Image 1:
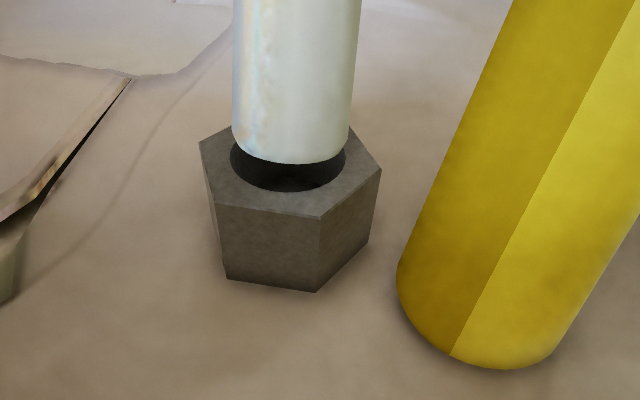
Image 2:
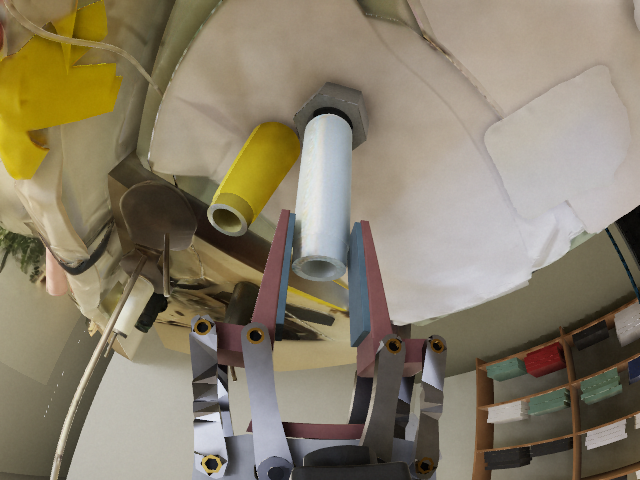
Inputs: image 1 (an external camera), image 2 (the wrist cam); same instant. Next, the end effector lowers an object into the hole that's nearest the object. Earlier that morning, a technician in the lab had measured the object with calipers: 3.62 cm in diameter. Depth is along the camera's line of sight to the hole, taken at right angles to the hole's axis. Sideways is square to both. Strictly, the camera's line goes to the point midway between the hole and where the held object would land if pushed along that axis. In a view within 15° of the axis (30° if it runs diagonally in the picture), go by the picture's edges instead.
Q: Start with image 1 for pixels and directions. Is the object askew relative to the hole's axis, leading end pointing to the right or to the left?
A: left

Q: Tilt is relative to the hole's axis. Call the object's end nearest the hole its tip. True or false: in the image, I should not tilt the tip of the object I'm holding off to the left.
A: True

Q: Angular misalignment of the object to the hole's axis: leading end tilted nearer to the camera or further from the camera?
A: nearer

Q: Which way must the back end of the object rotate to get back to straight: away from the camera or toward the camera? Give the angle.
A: Toward the camera, 11°

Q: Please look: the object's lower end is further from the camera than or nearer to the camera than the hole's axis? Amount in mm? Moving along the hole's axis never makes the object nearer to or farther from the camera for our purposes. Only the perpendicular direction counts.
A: 0.6 mm further
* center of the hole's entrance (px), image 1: (288, 154)
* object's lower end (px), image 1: (289, 140)
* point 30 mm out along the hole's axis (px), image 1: (288, 66)
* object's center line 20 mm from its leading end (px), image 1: (293, 77)
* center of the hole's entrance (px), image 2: (329, 128)
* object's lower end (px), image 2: (328, 132)
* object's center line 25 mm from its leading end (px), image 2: (327, 151)
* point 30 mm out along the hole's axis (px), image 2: (321, 145)
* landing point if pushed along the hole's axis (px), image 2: (329, 129)
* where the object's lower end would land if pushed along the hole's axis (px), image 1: (289, 153)

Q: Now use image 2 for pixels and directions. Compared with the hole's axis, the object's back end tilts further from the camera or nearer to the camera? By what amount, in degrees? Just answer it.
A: 5 deg further
